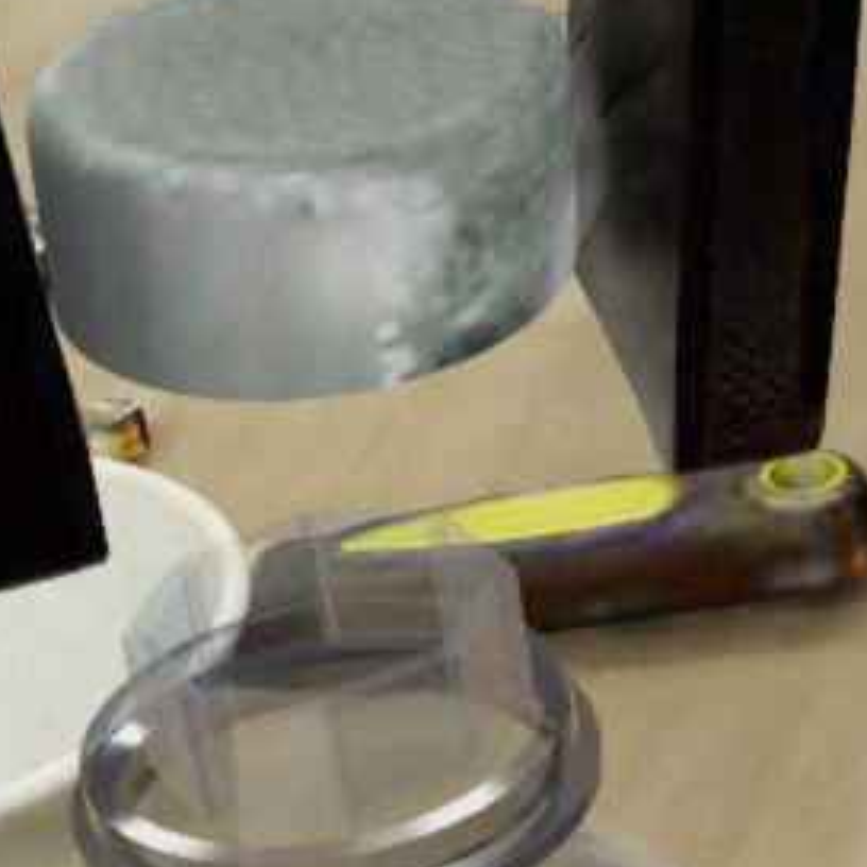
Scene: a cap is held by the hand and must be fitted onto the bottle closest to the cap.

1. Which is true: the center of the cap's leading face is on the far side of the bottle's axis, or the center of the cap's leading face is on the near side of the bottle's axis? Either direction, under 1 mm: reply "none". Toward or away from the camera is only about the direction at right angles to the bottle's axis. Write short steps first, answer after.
Leading end at [312, 265], bottle at [315, 603]
Gap along the axis ≈ 21.9 mm
Pushed straight on, it lands at [380, 647]
Its miss has a component of 54.8 px to the near side
Scale that way ≈ 9.39 px/mm
Offset = 54.8 / 9.39 = 5.8 mm
Answer: near side
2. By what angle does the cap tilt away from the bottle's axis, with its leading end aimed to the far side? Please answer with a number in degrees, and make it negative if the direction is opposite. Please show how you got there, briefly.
If it were straight, the cap would be seen about 66° from end-on
It's seen about 62° from end-on
Its back end leans 66 - 62 = 4° to the near side, so its leading end points to the far side
Answer: +4
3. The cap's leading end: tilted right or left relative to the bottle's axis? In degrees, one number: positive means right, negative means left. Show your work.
Leading end at [312, 265]
10 mm back along its center line: [288, 76]
If it were straight, that would be at [277, 72]
The difference has a component of 9.5 px right
At about 21.36 px/mm, that's 9.5 / 21.36 = 0.4 mm
Its back end leans asin(0.4 / 10) = 2° that way, so its leading end points left
Answer: -2
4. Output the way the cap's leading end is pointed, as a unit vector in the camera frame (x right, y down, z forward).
[0.17, 0.78, 0.60]
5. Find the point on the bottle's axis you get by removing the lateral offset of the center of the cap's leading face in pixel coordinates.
[244, 230]
